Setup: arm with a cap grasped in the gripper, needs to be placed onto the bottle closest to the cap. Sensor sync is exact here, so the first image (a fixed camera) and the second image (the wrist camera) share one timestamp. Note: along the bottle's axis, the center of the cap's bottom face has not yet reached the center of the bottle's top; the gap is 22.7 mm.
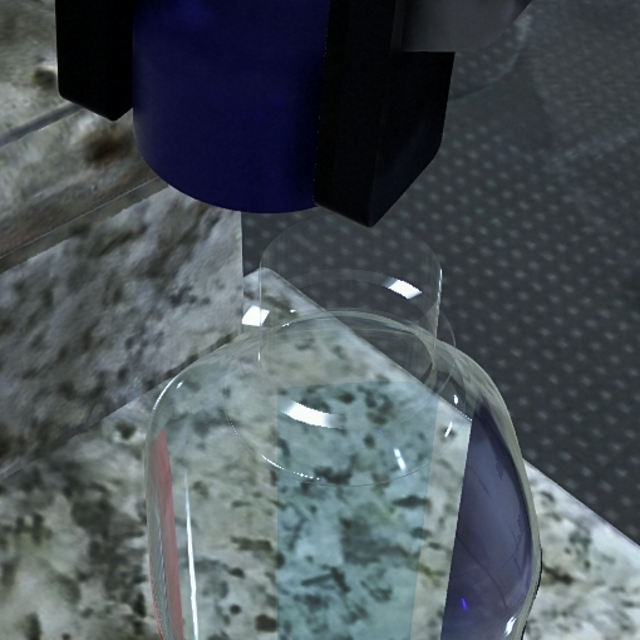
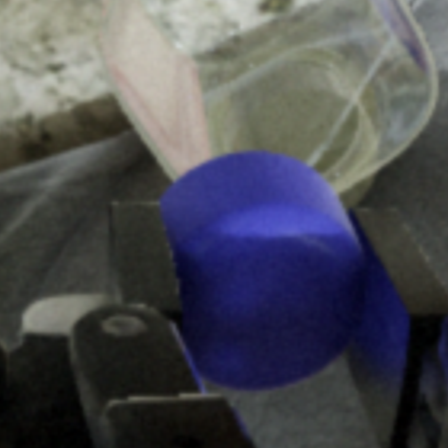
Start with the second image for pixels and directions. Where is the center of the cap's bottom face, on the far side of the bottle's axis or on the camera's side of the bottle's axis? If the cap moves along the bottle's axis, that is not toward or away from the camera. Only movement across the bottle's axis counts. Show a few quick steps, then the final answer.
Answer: The second image: leading end at x=245, y=244, bottle at x=304, y=160
The first image: leading end at x=259, y=131, bottle at x=351, y=272
Let g be the gap along the axis, d the offset away from the second image's camera, and s the offset to the right in the second image
s ≈ -12.4 mm
In the second image it looks 9.3 mm out along the axis: 0.42 g + 0.91 d + 0.07 s = 9.3
In the first image it looks 17.5 mm out along the axis: 0.74 g - 0.67 d - 0.09 s = 17.5
Solving: g = 22.8 mm, d = 0.7 mm
Final answer: far side
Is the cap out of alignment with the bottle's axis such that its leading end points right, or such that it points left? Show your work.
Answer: Leading end at x=245, y=244
20 mm back along its center line: x=268, y=314
If it were straight, that would be at x=257, y=311
The difference has a component of 9.4 px right
At about 7.35 px/mm, that's 9.4 / 7.35 = 1.3 mm
Its tail end leans asin(1.3 / 20) = 4° that way, so its leading end points left
Final answer: left
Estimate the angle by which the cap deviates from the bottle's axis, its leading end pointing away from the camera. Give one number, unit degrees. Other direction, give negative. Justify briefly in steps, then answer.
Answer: Leading end at x=245, y=244
20 mm back along its center line: x=268, y=314
If it were straight, that would be at x=257, y=311
The difference has a component of 5.6 px away from the camera
At about 6.25 px/mm, that's 5.6 / 6.25 = 0.9 mm
Its tail end leans asin(0.9 / 20) = 3° that way, so its leading end points towards the camera
Final answer: -3
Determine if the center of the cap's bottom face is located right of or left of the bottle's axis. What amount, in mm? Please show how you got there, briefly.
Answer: Leading end at x=245, y=244, bottle at x=304, y=160
Gap along the axis ≈ 22.7 mm
Pushed straight on, it lands at x=234, y=182
Its miss has a component of 73.7 px left
Scale that way ≈ 5.92 px/mm
Offset = 73.7 / 5.92 = 12.4 mm
Final answer: left, 12.4 mm
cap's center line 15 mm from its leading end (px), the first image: x=264, y=34
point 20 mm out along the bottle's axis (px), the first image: x=356, y=158
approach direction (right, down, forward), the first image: [-0.11, 0.70, 0.71]
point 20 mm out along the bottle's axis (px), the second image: x=321, y=211
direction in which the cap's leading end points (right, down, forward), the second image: [-0.06, -0.37, 0.93]
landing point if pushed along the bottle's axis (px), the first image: x=261, y=263
